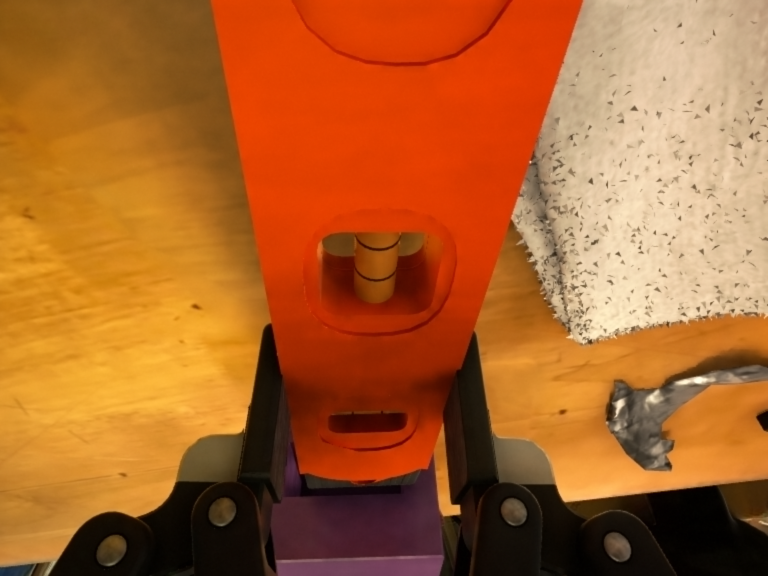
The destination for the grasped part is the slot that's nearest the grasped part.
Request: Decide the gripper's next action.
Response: Tilt the grasped part's rear end 3.2 degrees left and 3.4 degrees away from the camera, pivoting on its leading end. Move the grasped part 5.7 mm left and 5.2 mm away from the camera. Then slide it straight in.
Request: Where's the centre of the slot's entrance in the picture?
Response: [344, 467]
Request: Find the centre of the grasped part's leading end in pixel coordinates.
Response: [361, 476]
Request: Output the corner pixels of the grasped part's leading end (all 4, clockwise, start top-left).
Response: [308, 466], [412, 462], [414, 485], [307, 489]
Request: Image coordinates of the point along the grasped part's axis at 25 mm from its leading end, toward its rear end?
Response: [363, 449]
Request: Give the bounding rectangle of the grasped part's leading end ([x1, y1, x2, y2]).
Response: [307, 462, 414, 489]
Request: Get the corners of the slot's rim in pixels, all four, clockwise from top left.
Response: [289, 442], [402, 439], [405, 493], [283, 497]
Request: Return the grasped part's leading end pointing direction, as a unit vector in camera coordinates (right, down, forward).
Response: [-0.06, 0.65, 0.76]
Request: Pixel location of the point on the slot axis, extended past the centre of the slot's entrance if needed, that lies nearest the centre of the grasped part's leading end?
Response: [344, 465]
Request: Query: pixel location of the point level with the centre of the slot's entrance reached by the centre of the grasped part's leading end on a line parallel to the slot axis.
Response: [361, 477]
